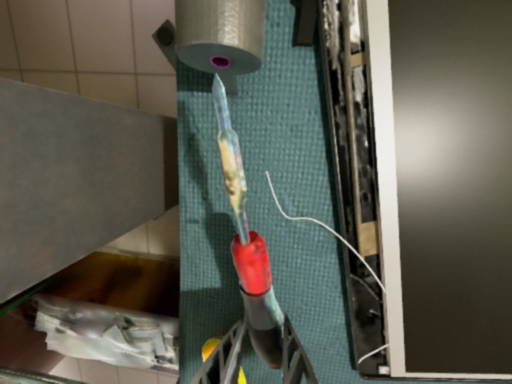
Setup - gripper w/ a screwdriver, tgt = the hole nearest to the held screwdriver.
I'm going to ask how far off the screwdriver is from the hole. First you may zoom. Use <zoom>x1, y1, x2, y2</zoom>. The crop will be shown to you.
<zoom>170, 30, 290, 150</zoom>
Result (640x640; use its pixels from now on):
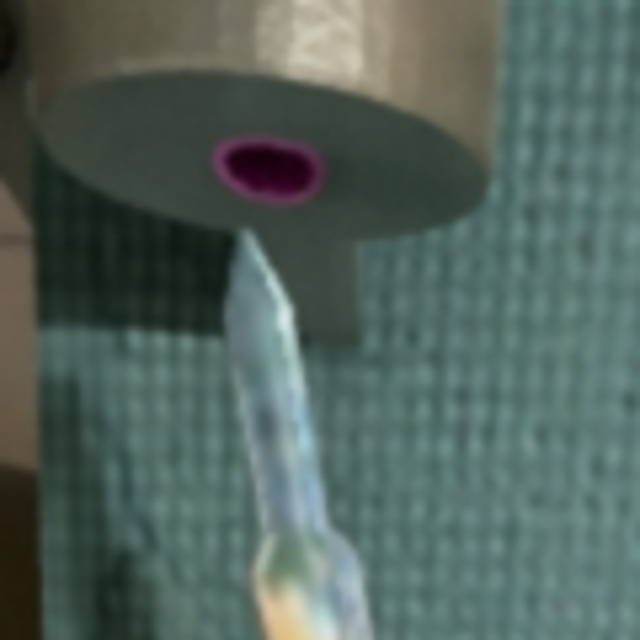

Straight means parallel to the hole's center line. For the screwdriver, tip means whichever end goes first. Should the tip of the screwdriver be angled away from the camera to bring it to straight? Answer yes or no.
yes

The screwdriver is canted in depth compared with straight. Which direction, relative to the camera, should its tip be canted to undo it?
Away from the camera

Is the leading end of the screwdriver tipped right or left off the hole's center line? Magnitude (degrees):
Left, 15.6 degrees

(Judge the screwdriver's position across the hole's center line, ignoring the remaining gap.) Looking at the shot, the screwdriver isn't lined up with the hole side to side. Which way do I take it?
Right

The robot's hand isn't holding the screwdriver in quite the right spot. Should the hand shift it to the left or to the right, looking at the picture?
It should shift it to the right.

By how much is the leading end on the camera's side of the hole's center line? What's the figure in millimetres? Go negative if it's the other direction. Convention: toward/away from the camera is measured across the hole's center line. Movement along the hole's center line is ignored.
1.9
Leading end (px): (240, 230)
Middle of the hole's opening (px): (271, 172)
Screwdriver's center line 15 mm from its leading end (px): (295, 461)
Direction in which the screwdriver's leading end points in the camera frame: [-0.19, -0.91, -0.37]
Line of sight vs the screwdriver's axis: 80.3 degrees
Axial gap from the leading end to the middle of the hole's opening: 4.4 mm
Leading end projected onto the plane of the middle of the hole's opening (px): (241, 158)
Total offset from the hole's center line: 2.7 mm
